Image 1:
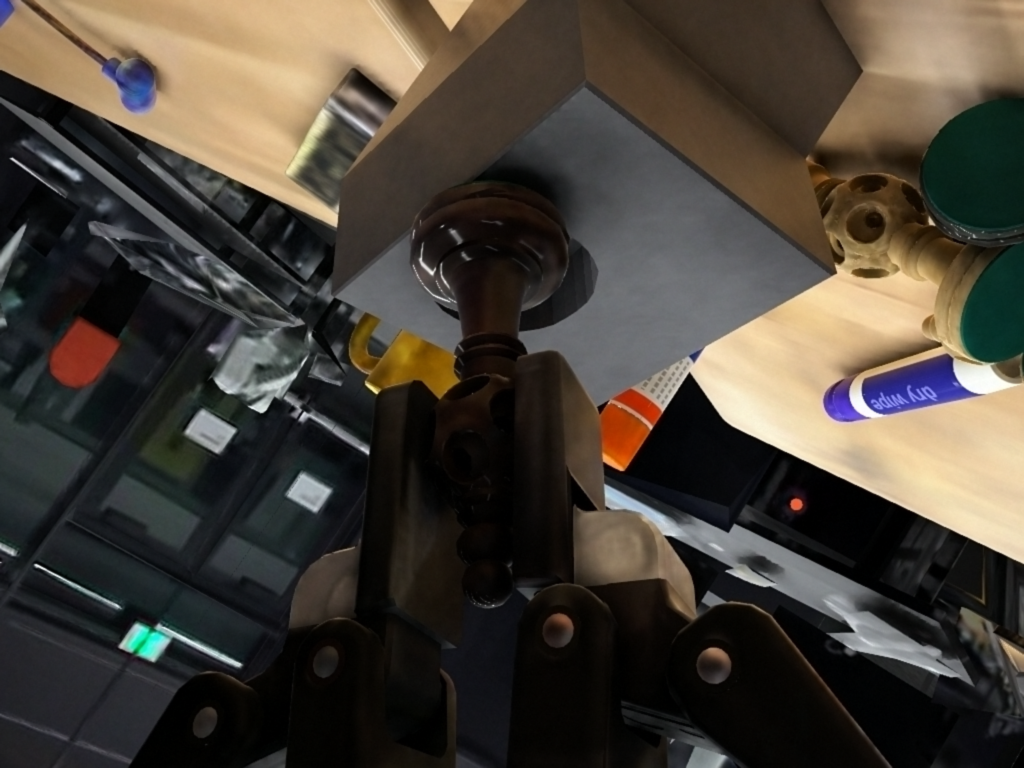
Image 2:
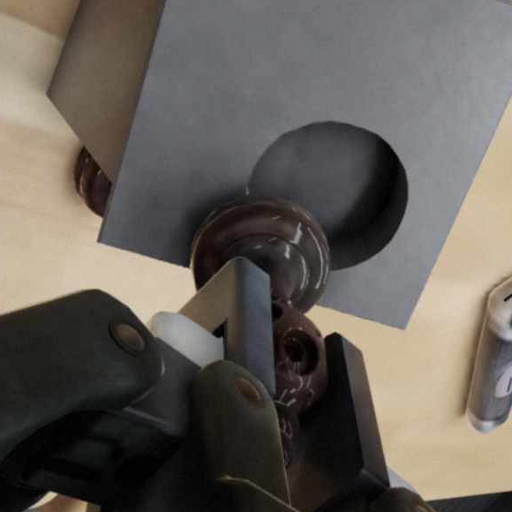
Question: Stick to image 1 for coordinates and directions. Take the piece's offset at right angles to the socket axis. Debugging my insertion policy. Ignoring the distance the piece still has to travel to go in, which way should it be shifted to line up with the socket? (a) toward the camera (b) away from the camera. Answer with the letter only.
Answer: b
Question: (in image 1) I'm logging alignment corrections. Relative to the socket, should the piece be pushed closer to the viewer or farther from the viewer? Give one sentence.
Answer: It should be pushed farther from the viewer.
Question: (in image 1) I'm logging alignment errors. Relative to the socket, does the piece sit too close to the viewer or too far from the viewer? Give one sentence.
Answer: It sits too close to the viewer.
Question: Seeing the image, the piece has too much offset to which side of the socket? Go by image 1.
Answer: The left
